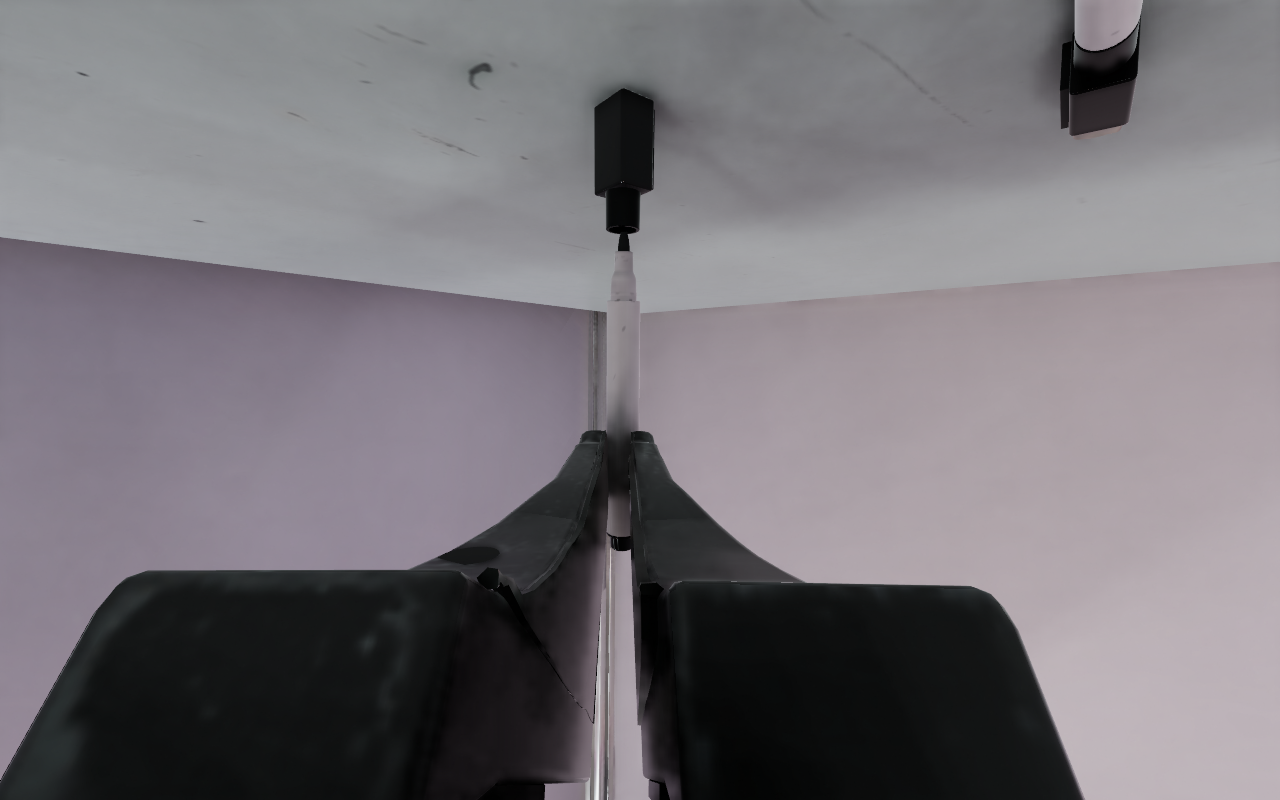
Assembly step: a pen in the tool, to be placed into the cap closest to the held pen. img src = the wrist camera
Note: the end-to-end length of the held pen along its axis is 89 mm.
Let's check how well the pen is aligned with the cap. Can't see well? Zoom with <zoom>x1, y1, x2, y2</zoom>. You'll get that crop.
<zoom>550, 200, 720, 370</zoom>
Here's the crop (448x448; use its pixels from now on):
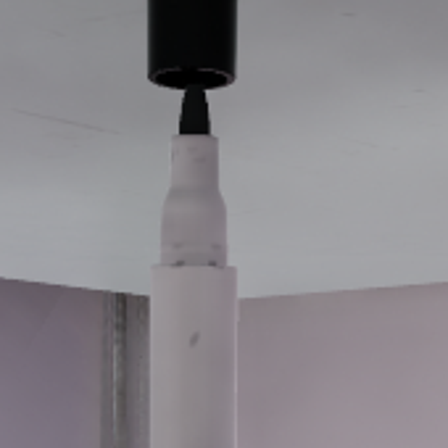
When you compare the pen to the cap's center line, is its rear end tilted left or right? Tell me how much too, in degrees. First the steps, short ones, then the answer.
Leading end at (194, 83)
30 mm back along its center line: (193, 381)
If it were straight, that would be at (193, 381)
The difference has a component of 0.2 px left
At about 9.68 px/mm, that's 0.2 / 9.68 = 0.0 mm
Its rear end leans asin(0.0 / 30) = 0° that way
=> 0 degrees
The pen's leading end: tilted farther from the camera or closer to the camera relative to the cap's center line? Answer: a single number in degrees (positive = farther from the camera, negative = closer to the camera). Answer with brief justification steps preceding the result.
If it were straight, the pen would be seen about 76° from end-on
It's seen about 81° from end-on
Its rear end leans 81 - 76 = 5° farther from the camera, so its leading end points closer to the camera
=> -5
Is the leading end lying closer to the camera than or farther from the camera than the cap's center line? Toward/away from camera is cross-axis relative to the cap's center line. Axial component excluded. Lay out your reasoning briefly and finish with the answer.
Leading end at (194, 83), cap at (191, 79)
Gap along the axis ≈ 1.2 mm
Pushed straight in, it lands at (195, 71)
Its miss has a component of 7.7 px closer to the camera
Scale that way ≈ 2.62 px/mm
Offset = 7.7 / 2.62 = 2.9 mm
=> closer
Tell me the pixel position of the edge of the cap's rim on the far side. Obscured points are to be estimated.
(191, 88)
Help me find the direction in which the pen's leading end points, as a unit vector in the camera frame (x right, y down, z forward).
[0.01, -0.99, -0.16]
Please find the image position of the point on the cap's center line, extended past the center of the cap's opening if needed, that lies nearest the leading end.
(191, 90)
